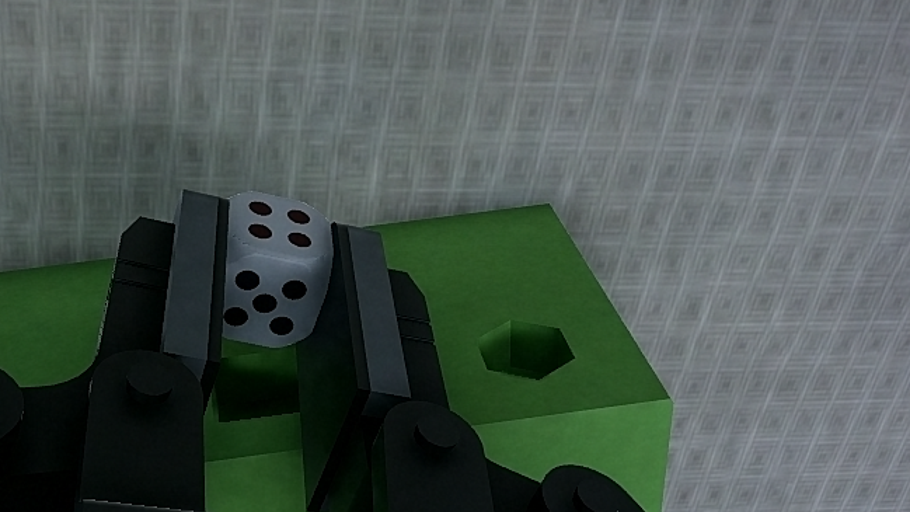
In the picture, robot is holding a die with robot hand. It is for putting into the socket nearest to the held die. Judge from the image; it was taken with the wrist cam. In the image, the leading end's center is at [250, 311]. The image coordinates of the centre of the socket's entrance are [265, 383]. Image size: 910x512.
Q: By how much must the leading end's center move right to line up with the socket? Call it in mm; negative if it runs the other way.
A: 0.8
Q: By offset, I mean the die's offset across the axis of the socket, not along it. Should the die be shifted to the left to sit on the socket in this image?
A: No
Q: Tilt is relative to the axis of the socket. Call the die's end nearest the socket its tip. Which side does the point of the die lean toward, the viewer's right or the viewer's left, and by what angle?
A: The viewer's left, 20°
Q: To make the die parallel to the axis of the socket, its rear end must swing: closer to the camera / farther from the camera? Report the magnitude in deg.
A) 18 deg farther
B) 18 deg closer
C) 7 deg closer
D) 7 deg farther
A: D
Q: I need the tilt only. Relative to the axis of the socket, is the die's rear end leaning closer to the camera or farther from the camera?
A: closer
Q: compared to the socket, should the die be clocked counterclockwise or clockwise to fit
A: counterclockwise
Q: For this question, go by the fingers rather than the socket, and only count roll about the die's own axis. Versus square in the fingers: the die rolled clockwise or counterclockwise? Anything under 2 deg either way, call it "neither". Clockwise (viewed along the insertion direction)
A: neither
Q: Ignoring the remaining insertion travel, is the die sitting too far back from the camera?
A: No.
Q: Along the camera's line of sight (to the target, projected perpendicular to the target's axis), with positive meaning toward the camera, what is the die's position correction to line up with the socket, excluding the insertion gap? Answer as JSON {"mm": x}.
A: {"mm": -3.6}
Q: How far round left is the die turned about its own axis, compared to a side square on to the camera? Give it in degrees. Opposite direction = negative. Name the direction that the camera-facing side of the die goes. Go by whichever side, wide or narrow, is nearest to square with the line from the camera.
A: -11
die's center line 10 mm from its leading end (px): [267, 260]
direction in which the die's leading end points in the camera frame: [-0.28, 0.79, 0.54]
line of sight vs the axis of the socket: 52 deg
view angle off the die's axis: 52 deg
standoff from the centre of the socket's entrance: 16.5 mm
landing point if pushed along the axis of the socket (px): [262, 397]
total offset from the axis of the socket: 3.7 mm
